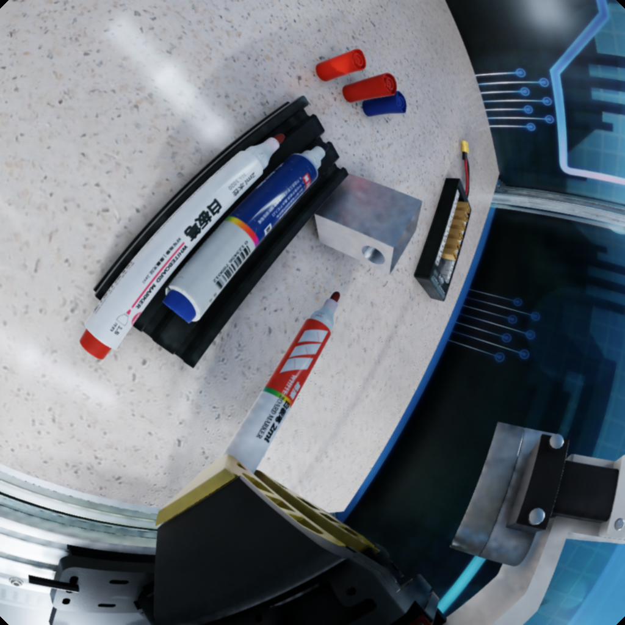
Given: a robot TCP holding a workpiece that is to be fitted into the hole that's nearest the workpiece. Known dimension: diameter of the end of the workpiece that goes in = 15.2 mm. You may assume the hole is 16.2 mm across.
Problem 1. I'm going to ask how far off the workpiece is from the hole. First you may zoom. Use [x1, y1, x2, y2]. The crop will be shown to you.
[190, 170, 410, 390]
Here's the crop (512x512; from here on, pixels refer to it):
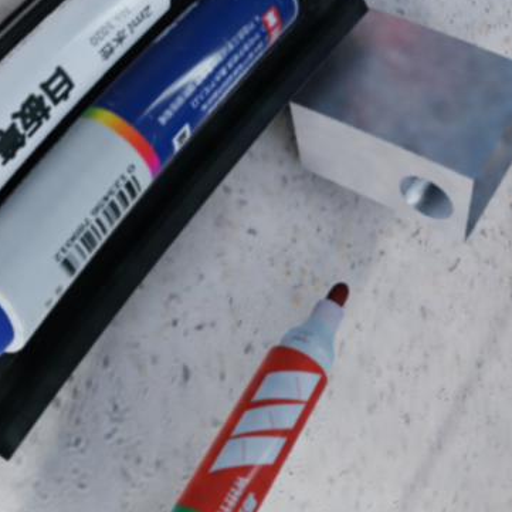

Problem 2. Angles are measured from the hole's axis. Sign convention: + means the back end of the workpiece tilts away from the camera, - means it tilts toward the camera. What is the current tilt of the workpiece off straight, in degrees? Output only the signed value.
-14

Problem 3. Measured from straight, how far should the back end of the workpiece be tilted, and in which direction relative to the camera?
14°, away from the camera

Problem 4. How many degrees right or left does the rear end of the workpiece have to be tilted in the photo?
4° left.

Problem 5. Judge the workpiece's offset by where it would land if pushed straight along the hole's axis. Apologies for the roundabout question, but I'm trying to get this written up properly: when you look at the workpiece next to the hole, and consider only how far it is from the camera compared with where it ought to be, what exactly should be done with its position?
Move it farther from the camera

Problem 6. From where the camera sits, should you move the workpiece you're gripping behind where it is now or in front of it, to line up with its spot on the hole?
Behind
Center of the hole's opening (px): [426, 198]
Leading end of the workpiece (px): [344, 284]
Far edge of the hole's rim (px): [417, 210]
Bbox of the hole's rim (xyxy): [399, 176, 453, 219]
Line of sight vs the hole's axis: 59°
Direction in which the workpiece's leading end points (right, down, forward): [0.45, -0.74, 0.50]
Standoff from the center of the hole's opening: 33.8 mm
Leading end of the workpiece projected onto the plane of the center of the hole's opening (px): [411, 185]
